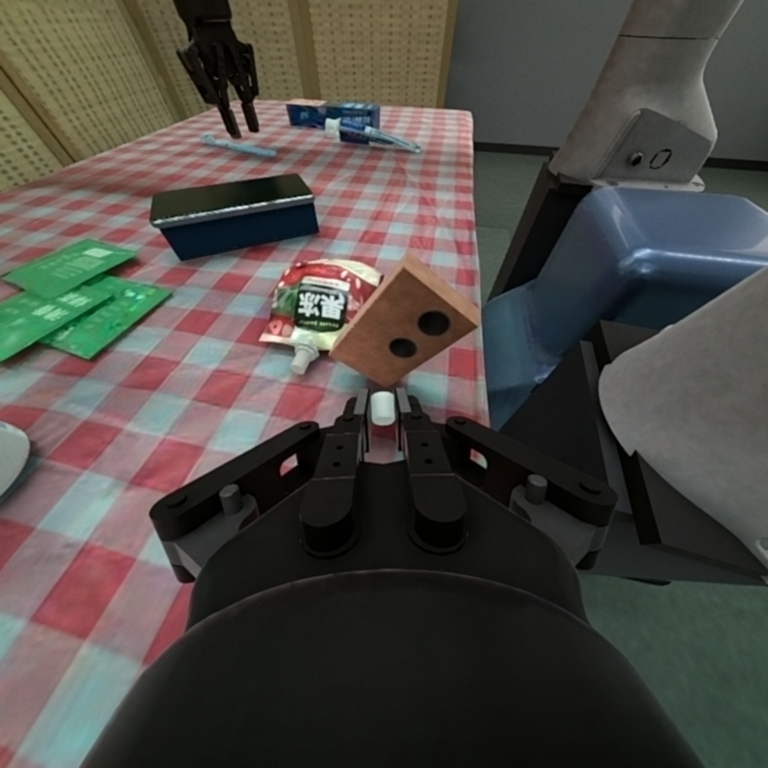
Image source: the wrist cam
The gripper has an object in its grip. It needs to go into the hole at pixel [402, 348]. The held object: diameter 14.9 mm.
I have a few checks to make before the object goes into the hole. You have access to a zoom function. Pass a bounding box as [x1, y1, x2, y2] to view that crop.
[320, 330, 440, 450]
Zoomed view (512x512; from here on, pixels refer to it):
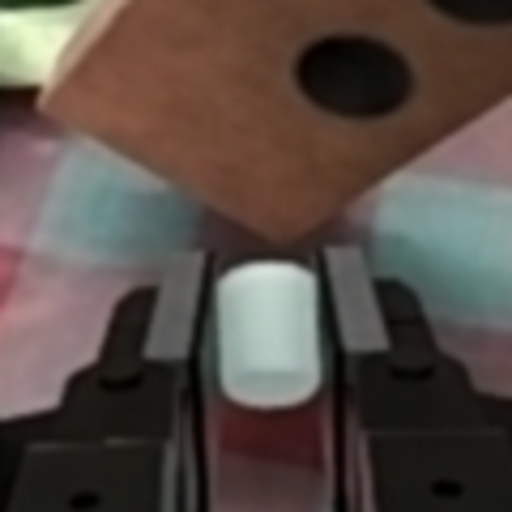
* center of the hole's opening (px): (353, 78)
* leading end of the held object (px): (268, 287)
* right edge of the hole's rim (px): (408, 91)
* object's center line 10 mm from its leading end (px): (269, 350)
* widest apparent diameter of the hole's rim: 114 px
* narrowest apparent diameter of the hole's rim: 78 px
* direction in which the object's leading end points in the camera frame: [-0.02, -0.86, 0.52]
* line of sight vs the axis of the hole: 47°
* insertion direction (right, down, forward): [0.20, -0.81, 0.56]
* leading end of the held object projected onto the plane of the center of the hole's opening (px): (296, 171)
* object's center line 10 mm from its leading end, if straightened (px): (254, 346)

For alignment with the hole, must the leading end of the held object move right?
yes

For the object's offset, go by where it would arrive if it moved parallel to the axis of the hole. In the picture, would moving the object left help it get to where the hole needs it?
No

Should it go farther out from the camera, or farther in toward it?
Farther in toward the camera, 24 mm.

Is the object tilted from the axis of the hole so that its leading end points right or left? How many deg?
13° left
